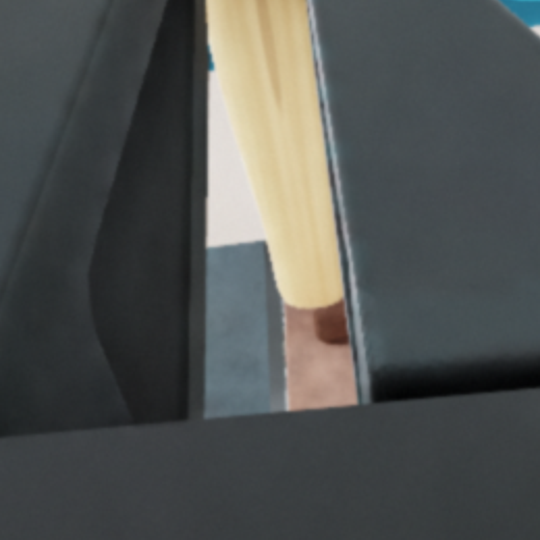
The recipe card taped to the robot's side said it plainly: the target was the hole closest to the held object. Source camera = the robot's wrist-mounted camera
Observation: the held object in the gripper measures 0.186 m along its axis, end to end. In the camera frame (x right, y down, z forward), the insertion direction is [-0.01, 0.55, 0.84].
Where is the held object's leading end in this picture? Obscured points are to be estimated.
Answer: (315, 301)
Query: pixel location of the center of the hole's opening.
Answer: (356, 320)
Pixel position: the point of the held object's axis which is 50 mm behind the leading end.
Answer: (287, 134)
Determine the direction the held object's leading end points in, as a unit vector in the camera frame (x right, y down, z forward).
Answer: [0.00, 0.55, 0.83]
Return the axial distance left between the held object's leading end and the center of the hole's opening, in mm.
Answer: 6.7 mm
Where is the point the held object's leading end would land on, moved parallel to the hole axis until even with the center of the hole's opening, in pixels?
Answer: (317, 317)
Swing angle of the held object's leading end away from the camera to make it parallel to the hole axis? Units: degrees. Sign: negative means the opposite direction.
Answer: 0
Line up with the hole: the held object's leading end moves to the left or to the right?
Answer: right
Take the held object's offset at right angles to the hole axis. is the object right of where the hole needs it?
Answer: no
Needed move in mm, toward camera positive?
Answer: 1.1 mm
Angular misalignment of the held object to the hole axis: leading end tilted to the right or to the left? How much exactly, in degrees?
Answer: right, 1°
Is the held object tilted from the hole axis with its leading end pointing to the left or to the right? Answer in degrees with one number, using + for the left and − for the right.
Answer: -1
